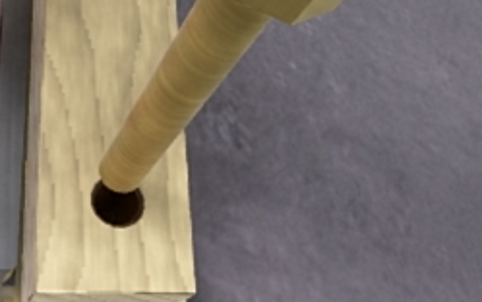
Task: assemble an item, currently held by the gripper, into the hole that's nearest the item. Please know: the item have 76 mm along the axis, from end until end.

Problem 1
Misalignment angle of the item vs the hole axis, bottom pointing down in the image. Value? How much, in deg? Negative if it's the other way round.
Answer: 0
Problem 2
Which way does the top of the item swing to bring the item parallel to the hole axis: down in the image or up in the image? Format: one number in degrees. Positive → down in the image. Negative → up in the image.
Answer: 0
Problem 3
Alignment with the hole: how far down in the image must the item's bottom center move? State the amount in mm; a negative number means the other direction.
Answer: 2.2
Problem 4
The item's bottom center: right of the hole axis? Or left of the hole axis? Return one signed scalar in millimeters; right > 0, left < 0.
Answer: -1.2
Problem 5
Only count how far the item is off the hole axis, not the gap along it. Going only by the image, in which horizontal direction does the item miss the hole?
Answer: Leftward
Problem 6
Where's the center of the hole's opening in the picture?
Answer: (118, 200)
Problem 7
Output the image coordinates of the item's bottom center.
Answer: (118, 175)
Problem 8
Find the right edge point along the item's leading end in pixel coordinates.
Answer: (139, 179)
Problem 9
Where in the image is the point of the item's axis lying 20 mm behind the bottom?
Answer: (167, 104)
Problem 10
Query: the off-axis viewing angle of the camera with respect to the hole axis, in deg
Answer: 27
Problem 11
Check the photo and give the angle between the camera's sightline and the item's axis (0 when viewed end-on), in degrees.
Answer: 28
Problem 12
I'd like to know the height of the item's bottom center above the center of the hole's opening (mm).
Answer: 3.5
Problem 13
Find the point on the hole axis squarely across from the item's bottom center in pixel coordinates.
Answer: (125, 191)
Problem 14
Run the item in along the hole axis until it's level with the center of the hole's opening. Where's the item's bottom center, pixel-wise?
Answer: (110, 185)
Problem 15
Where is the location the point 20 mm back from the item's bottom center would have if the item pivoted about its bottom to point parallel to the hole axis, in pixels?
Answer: (171, 104)
